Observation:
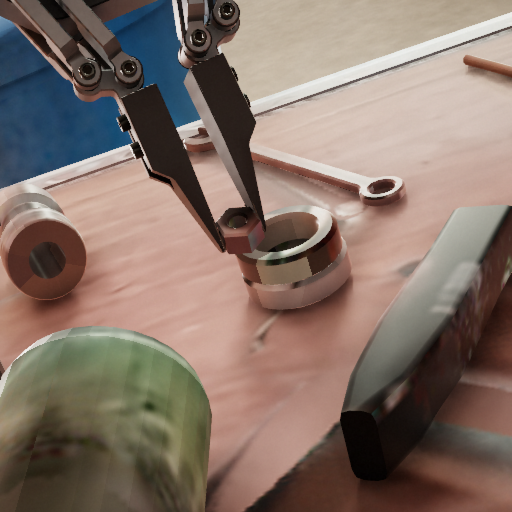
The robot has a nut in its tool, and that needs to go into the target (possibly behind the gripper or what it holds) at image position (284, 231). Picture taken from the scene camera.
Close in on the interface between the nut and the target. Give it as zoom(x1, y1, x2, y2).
zoom(130, 160, 350, 380)
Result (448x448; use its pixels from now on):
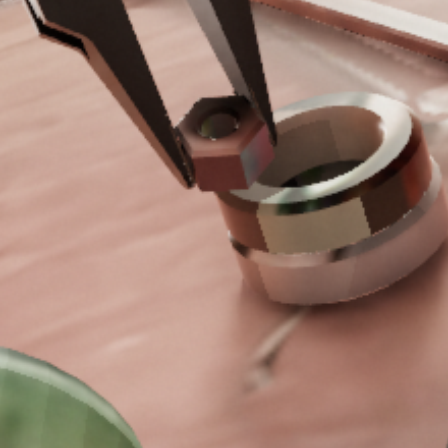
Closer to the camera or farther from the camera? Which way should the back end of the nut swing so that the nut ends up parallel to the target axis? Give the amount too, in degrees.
16 degrees farther
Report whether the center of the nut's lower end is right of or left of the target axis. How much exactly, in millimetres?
15 mm left
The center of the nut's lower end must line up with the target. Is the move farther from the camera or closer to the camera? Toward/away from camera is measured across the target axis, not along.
farther
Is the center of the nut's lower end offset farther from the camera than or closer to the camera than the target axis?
closer
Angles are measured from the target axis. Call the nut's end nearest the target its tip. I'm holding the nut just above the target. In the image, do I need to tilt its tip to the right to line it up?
Yes
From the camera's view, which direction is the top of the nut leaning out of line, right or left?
Right
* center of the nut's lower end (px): (229, 163)
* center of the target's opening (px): (313, 146)
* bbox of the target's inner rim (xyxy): [243, 107, 384, 187]
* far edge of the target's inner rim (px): (302, 113)
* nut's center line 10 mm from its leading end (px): (218, 122)
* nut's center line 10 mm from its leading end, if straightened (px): (212, 113)
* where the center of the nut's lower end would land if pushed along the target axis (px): (237, 190)
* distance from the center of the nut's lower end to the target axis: 16 mm
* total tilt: 16 degrees
